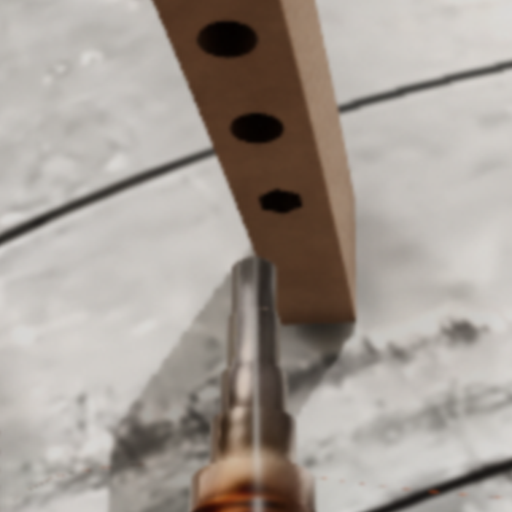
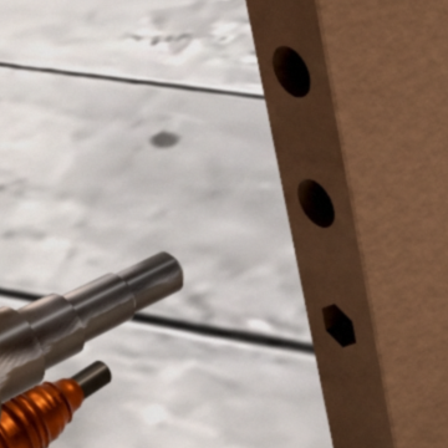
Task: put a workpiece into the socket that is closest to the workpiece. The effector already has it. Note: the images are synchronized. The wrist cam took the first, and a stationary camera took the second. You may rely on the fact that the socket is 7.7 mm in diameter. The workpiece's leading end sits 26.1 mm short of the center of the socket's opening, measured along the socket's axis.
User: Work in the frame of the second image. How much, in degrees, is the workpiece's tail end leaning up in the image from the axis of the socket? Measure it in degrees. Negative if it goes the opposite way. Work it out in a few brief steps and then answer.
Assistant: Leading end at (173, 269)
20 mm back along its center line: (49, 330)
If it were straight, that would be at (49, 339)
The difference has a component of 7.9 px up in the image
At about 7.98 px/mm, that's 7.9 / 7.98 = 1.0 mm
Its tail end leans asin(1.0 / 20) = 3° that way, so its leading end points down in the image
So: +3
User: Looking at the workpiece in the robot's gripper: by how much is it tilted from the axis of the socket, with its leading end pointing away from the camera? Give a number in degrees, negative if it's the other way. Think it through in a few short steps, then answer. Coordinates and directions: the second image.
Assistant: Leading end at (173, 269)
20 mm back along its center line: (49, 330)
If it were straight, that would be at (49, 339)
The difference has a component of 4.2 px towards the camera
At about 3.23 px/mm, that's 4.2 / 3.23 = 1.3 mm
Its tail end leans asin(1.3 / 20) = 4° that way, so its leading end points away from the camera
So: +4
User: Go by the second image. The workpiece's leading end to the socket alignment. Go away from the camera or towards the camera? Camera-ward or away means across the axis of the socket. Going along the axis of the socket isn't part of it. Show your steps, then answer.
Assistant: The second image: leading end at (173, 269), socket at (315, 203)
The first image: leading end at (254, 265), socket at (256, 128)
Let g be the gap along the axis, d the offset away from the second image's camera, and s the offset downward in the second image
s ≈ -1.8 mm
In the second image it looks 20.8 mm out along the axis: 0.83 g + 0.55 d = 20.8
In the first image it looks 0.0 mm across the axis (right is positive): -0.73 d + 0.69 s = 0.0
Solving: g = 26.2 mm, d = -1.7 mm
So: away
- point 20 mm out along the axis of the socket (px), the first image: (254, 237)
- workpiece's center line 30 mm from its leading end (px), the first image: (253, 463)
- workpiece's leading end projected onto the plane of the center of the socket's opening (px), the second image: (315, 188)
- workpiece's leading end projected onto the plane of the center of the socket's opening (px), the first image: (257, 118)
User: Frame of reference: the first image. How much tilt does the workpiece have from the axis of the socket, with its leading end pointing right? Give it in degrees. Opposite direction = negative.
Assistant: -1
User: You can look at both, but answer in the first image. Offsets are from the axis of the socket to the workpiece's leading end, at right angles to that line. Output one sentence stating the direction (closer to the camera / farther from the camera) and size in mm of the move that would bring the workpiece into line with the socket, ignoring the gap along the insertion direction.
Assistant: Move it 2.6 mm farther from the camera.
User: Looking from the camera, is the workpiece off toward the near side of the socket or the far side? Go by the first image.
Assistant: Near side
